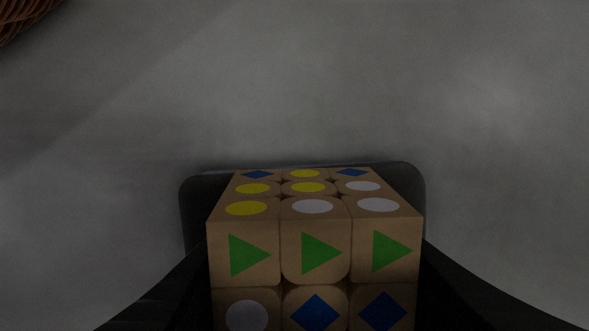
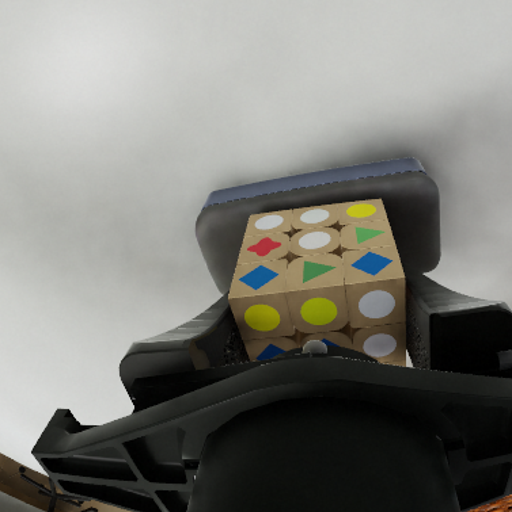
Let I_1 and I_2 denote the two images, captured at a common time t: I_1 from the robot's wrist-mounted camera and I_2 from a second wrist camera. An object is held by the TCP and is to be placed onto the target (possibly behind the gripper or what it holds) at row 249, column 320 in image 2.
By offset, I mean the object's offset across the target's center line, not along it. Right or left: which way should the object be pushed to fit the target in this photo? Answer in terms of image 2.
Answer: It should be pushed to the left.

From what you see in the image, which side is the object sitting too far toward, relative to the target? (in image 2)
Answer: The right

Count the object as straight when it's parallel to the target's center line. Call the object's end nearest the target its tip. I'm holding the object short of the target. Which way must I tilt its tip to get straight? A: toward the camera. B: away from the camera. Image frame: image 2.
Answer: A

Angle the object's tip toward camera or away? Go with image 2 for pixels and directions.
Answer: toward

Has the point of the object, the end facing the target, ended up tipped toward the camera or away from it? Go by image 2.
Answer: Away from it

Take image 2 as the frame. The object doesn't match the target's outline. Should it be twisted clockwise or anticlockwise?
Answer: anticlockwise

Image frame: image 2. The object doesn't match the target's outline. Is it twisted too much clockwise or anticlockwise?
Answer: clockwise

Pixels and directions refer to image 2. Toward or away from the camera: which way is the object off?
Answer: Away from the camera
